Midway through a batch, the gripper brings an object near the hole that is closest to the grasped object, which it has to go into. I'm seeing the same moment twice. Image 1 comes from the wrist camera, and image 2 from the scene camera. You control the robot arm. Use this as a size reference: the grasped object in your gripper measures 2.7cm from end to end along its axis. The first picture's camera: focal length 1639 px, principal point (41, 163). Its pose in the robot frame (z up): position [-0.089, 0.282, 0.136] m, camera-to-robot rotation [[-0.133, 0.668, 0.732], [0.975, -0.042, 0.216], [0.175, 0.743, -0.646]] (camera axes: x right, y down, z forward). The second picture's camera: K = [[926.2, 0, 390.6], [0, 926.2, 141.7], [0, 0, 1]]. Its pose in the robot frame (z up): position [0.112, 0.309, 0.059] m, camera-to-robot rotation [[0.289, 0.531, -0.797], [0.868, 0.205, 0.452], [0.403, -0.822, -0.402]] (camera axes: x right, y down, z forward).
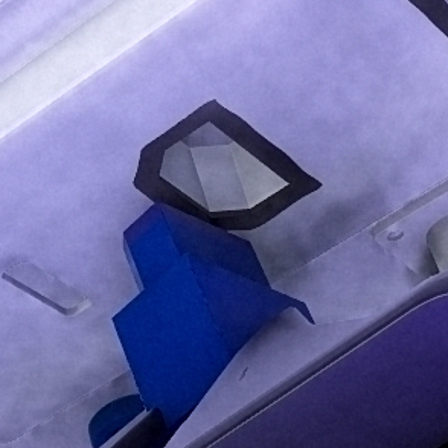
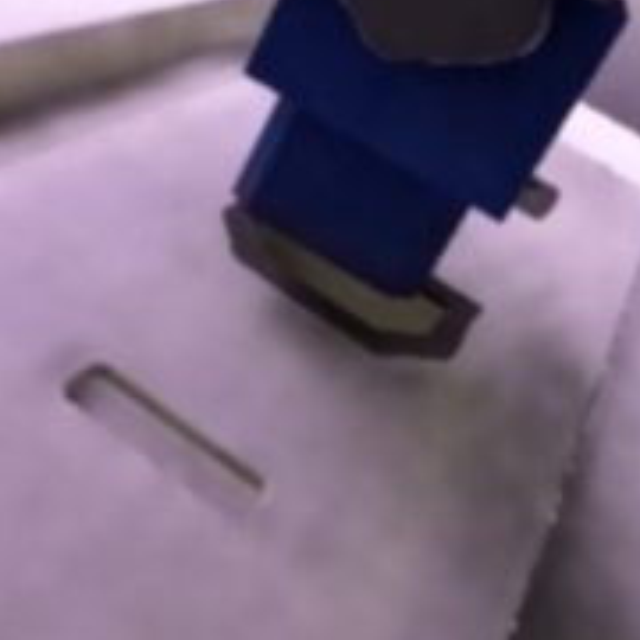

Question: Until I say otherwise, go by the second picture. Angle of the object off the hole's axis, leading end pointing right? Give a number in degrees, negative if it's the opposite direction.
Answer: -2.6
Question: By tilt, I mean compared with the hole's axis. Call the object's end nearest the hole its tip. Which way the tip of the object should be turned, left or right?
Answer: It should be turned to the right.
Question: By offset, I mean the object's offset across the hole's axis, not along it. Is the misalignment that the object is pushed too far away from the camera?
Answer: No
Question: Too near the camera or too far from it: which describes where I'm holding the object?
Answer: Too near the camera.
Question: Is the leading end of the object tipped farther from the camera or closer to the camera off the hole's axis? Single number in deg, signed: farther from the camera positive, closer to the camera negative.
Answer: -4.5
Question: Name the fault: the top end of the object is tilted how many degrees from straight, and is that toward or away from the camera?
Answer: 4.5 degrees away from the camera
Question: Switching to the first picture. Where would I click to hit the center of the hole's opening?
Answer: (220, 177)
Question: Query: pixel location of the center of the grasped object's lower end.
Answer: (181, 242)
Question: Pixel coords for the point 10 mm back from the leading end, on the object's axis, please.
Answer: (209, 307)
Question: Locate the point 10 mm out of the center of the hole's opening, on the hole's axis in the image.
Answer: (241, 242)
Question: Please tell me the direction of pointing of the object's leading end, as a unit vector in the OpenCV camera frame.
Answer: [-0.26, -0.71, 0.66]
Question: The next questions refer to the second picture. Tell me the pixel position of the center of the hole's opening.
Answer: (346, 270)
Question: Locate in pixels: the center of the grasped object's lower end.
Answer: (329, 236)
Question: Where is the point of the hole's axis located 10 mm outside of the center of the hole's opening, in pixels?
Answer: (392, 178)
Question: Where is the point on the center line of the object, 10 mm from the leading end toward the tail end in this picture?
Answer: (387, 131)
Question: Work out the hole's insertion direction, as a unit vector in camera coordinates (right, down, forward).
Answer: [-0.40, 0.82, 0.40]
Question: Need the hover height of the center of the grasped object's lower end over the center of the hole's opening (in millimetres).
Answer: 6.1
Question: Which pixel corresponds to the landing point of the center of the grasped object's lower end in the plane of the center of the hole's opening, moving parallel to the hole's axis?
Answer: (301, 294)
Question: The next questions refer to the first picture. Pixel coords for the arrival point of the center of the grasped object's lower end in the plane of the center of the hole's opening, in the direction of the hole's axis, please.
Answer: (170, 203)
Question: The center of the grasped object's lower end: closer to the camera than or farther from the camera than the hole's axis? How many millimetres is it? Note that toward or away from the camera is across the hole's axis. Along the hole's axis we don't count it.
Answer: 1.9 mm farther
